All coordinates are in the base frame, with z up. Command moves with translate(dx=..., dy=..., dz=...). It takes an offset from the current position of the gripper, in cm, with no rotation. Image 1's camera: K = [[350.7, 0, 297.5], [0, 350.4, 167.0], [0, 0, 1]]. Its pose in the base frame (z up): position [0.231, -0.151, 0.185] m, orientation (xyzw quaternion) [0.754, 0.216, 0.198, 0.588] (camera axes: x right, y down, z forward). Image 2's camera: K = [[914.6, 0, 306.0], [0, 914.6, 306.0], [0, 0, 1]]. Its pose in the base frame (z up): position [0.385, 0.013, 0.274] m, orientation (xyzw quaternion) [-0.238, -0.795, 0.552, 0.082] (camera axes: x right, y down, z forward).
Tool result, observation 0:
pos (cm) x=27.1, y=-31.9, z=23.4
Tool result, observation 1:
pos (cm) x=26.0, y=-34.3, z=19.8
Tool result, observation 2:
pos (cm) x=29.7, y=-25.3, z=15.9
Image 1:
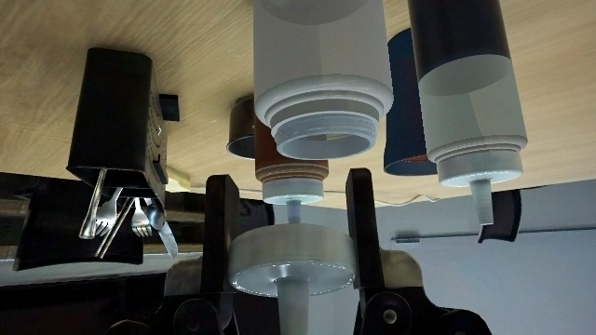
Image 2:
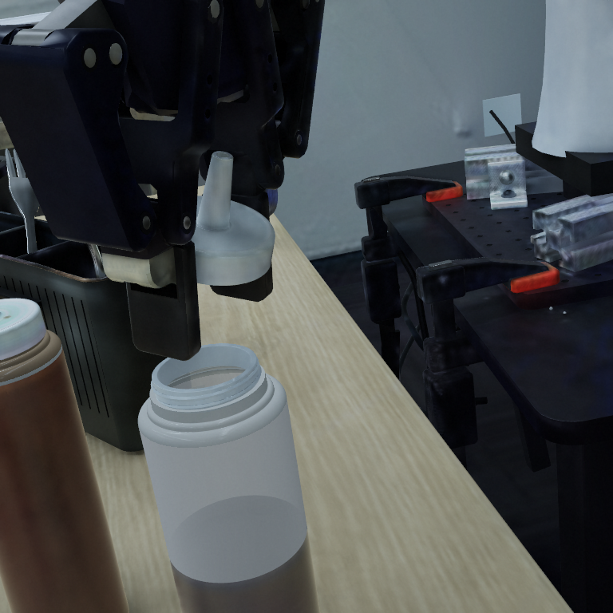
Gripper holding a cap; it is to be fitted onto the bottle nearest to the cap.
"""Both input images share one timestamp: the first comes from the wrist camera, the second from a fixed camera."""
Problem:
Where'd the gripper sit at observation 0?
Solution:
x=27.1, y=-31.9, z=23.4
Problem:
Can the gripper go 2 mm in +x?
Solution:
translate(dx=0.2, dy=0.0, dz=0.0)
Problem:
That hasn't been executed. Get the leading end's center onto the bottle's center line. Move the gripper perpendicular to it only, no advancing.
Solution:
translate(dx=1.1, dy=0.7, dz=0.0)
